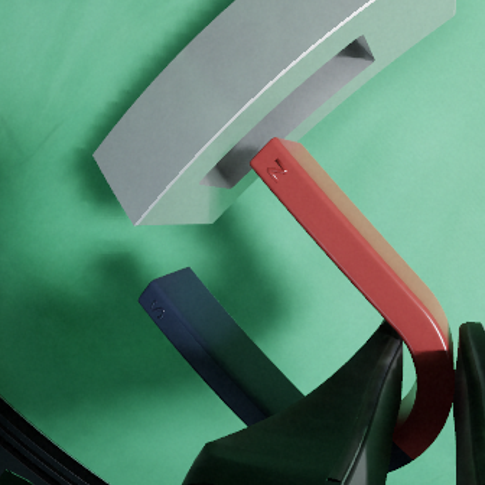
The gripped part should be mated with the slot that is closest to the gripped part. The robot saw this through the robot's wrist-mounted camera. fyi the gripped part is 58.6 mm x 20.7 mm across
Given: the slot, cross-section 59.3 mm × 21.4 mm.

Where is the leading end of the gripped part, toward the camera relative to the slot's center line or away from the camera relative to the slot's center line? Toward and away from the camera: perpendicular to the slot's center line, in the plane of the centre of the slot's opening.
toward
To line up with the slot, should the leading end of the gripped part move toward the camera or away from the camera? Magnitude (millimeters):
4.7 mm away
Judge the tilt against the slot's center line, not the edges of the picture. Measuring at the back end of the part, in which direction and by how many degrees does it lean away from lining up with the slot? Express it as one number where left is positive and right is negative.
-2°
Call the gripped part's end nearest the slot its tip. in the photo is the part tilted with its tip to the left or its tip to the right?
left
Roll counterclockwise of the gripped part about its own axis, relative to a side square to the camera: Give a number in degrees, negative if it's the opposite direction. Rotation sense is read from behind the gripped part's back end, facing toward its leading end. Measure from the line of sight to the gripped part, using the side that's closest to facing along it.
+26
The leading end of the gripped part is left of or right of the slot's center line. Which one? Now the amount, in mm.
33.2 mm left
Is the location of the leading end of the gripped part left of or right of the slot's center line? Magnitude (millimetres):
33.2 mm left
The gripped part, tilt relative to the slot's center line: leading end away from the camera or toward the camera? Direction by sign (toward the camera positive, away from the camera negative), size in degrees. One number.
+3
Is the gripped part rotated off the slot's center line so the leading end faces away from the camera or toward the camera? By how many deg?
3° toward
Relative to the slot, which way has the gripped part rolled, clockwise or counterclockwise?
counterclockwise
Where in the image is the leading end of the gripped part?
(212, 219)
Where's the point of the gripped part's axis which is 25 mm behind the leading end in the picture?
(273, 291)
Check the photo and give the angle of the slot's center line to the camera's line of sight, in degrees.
67
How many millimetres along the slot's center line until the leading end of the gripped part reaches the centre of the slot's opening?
11.7 mm
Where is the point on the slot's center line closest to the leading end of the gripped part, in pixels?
(312, 146)
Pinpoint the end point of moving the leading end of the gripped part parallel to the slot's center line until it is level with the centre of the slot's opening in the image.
(189, 186)
